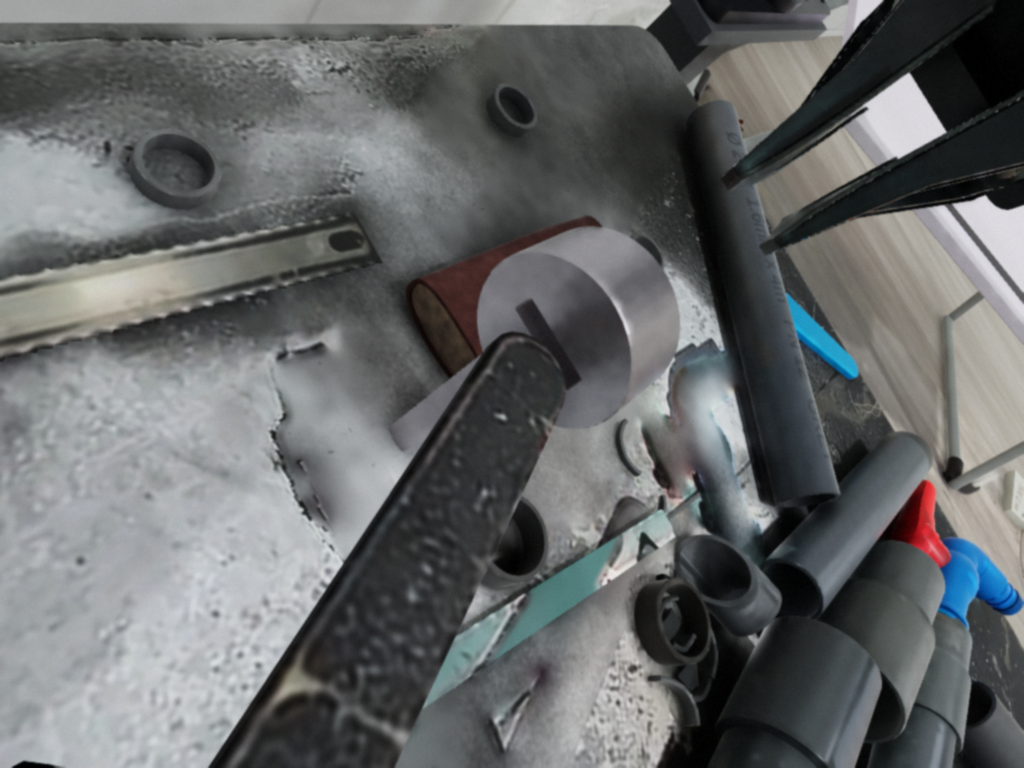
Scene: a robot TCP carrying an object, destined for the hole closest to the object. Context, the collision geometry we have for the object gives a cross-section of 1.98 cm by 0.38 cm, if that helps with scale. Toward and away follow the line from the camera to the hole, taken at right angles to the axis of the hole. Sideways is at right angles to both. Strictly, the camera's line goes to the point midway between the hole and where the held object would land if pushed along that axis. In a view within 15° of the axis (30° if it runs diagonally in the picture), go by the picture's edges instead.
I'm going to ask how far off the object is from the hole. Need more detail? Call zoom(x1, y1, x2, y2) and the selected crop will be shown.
zoom(190, 130, 640, 580)
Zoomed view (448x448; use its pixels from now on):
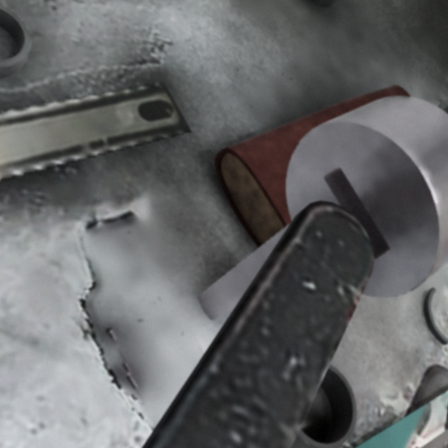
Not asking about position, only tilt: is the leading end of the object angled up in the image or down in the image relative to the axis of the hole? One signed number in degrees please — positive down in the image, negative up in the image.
-18
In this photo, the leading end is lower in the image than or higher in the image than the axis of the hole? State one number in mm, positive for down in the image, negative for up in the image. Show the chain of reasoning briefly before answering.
Leading end at (348, 218), hole at (356, 213)
Gap along the axis ≈ 3.1 mm
Pushed straight in, it lands at (357, 213)
Its miss has a component of 0.3 px down in the image
Scale that way ≈ 4.55 px/mm
Offset = 0.3 / 4.55 = 0.1 mm
=> +0.1
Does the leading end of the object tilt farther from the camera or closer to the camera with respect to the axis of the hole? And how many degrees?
farther, 7 degrees
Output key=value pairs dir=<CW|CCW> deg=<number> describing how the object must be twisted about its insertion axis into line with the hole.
dir=CW deg=3
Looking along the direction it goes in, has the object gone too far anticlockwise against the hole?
Yes
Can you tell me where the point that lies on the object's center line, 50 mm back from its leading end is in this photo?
(253, 388)
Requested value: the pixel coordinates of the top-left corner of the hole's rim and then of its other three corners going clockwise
(322, 176), (338, 165), (391, 251), (374, 260)
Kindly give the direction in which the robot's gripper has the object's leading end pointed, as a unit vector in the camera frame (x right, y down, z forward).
[0.34, -0.59, 0.73]
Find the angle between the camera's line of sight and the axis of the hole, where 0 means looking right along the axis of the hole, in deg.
42 degrees
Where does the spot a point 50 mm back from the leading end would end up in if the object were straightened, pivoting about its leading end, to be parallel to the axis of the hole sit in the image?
(174, 326)
